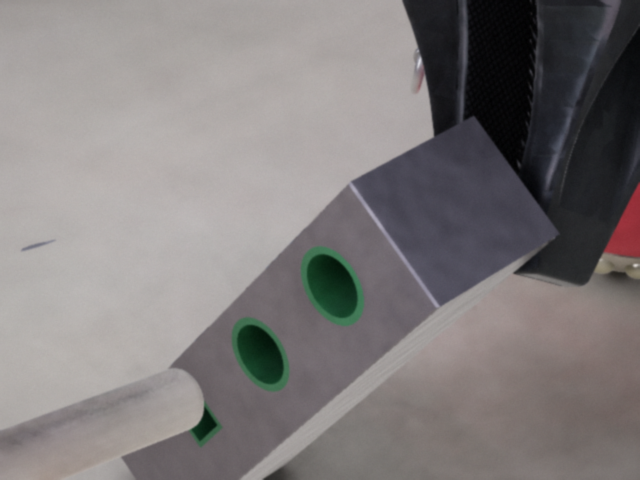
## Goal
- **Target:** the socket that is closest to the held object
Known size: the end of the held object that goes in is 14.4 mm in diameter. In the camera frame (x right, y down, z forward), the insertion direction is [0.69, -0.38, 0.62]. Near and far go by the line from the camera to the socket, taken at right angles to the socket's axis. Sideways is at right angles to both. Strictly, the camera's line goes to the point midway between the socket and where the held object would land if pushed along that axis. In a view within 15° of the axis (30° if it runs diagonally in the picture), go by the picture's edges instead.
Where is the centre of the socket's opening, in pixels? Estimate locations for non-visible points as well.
(260, 354)
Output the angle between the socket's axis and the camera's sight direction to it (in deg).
54.6 degrees
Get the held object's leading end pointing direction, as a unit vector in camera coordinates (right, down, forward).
[0.70, -0.23, 0.67]
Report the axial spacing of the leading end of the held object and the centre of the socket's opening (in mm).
26 mm
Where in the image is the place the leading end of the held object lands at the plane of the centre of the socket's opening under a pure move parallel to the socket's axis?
(268, 348)
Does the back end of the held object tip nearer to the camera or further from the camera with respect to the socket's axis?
nearer
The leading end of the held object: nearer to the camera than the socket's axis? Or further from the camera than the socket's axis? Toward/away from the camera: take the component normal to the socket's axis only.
nearer
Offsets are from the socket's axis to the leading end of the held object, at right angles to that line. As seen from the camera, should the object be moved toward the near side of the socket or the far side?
far
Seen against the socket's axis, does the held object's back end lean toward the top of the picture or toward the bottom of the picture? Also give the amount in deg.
up, 7.5 degrees
